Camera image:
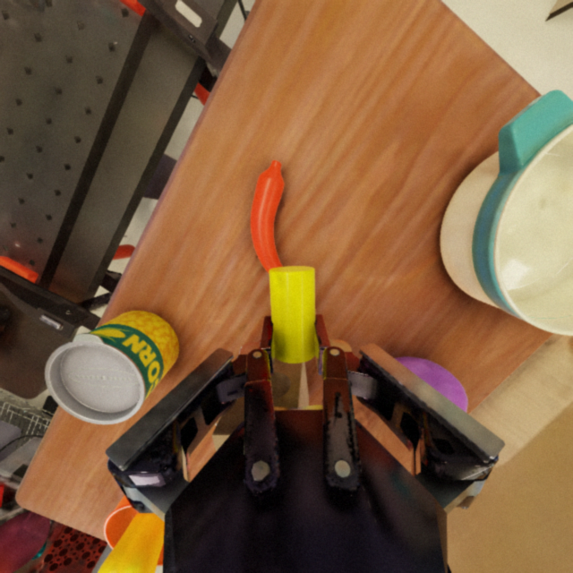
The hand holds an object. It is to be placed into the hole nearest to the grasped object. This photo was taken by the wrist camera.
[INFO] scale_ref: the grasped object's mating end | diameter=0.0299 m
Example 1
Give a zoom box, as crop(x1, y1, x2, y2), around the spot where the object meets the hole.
crop(190, 220, 380, 410)
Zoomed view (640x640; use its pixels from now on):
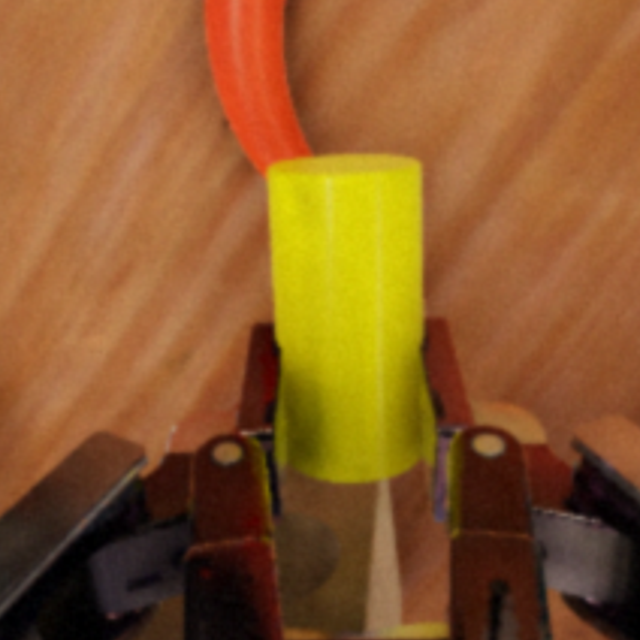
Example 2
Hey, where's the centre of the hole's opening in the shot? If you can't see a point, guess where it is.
(268, 557)
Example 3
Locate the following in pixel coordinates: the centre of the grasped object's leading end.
(353, 447)
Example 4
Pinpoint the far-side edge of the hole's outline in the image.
(265, 513)
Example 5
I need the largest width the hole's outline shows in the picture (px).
148 px
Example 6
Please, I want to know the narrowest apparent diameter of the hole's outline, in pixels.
94 px
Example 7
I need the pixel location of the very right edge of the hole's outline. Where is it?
(340, 544)
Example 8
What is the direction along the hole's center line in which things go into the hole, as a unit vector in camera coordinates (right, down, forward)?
[0.12, 0.96, 0.26]
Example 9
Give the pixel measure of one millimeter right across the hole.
4.7
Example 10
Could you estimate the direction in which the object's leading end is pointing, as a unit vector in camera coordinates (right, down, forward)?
[0.04, 0.98, 0.20]
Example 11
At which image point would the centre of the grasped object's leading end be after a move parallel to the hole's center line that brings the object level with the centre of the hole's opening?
(364, 536)
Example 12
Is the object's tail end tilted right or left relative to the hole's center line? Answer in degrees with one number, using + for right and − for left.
5.0
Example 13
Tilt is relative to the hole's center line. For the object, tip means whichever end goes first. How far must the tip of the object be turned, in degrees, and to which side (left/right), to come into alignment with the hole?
5.0 degrees, right
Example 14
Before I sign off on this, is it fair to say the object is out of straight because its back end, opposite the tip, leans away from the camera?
Yes
